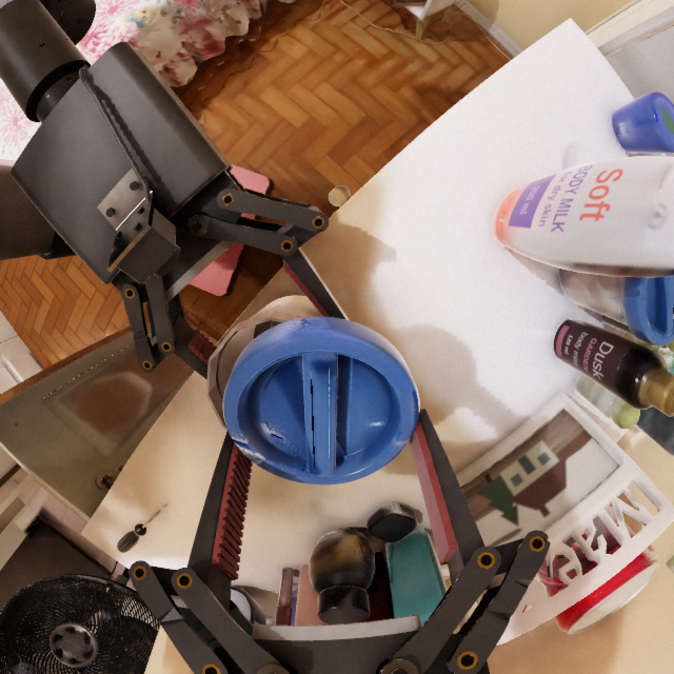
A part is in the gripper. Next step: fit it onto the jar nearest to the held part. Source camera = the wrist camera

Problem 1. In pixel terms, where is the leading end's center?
(320, 400)

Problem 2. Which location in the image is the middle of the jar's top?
(278, 393)

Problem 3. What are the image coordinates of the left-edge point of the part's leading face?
(230, 384)

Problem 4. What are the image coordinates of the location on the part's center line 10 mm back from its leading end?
(320, 413)

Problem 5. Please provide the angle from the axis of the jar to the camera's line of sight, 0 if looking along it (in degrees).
28

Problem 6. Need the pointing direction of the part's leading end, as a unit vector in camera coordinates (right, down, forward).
[-0.04, -0.44, 0.90]

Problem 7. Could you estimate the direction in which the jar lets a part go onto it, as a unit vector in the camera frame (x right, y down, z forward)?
[-0.02, -0.29, 0.96]

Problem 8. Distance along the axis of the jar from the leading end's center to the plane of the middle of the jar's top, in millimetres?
8.6 mm

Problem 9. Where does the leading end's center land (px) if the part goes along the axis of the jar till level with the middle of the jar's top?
(321, 392)

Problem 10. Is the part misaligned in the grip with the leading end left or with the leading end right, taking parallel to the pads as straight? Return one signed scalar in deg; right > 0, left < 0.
0

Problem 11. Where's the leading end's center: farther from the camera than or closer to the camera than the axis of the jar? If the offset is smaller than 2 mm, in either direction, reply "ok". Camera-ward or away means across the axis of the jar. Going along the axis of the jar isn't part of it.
Closer

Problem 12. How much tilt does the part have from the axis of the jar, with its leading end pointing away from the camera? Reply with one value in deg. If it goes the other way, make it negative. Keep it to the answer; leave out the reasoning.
-9

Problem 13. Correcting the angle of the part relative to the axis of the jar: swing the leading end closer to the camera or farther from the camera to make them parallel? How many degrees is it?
9 deg farther
